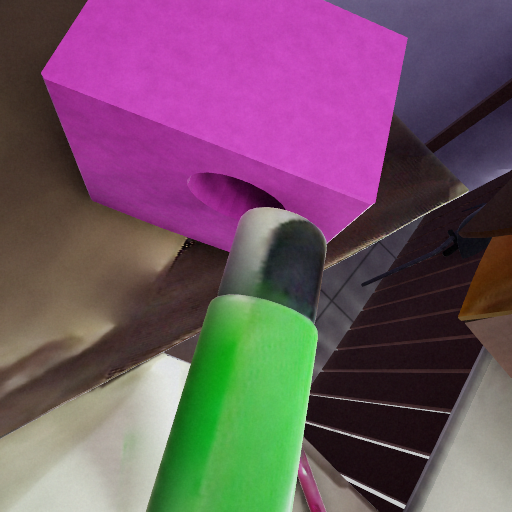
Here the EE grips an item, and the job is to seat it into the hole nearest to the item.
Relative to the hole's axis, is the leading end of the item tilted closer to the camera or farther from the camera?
farther
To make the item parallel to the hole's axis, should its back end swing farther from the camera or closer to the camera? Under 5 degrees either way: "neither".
farther
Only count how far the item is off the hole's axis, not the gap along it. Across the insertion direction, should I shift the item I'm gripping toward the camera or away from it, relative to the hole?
I should shift it away from the camera.
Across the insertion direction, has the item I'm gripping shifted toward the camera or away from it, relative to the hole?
It has shifted toward the camera.
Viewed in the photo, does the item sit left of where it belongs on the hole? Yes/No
No
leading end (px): [284, 226]
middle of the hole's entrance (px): [237, 201]
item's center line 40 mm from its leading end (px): [238, 433]
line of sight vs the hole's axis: 62 degrees
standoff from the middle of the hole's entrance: 7 mm
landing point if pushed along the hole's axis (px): [292, 199]
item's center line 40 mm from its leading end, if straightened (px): [226, 430]
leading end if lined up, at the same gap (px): [229, 226]
